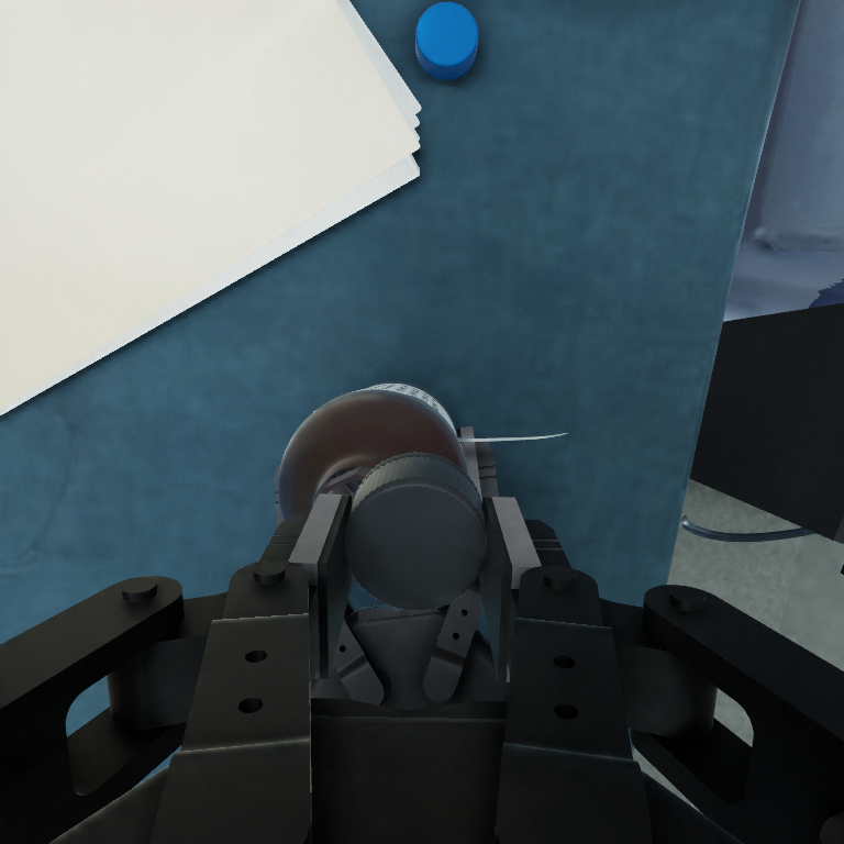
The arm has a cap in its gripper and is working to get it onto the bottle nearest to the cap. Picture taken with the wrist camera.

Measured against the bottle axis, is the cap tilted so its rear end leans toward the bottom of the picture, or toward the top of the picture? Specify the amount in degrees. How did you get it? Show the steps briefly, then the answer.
Leading end at (417, 514)
10 mm back along its center line: (416, 531)
If it were straight, that would be at (416, 523)
The difference has a component of 7.4 px toward the bottom of the picture
At about 4.59 px/mm, that's 7.4 / 4.59 = 1.6 mm
Its rear end leans asin(1.6 / 10) = 9° that way, so its leading end points toward the top of the picture
Answer: down, 9°
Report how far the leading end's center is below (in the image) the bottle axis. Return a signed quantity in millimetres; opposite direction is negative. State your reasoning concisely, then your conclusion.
Leading end at (417, 514), bottle at (358, 518)
Gap along the axis ≈ 28.0 mm
Pushed straight on, it lands at (419, 492)
Its miss has a component of 26.3 px toward the top of the picture
Scale that way ≈ 3.68 px/mm
Offset = 26.3 / 3.68 = 7.1 mm
Answer: -7.1
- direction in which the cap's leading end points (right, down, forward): [0.01, -0.24, 0.97]
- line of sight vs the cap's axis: 21°
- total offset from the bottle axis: 17.9 mm
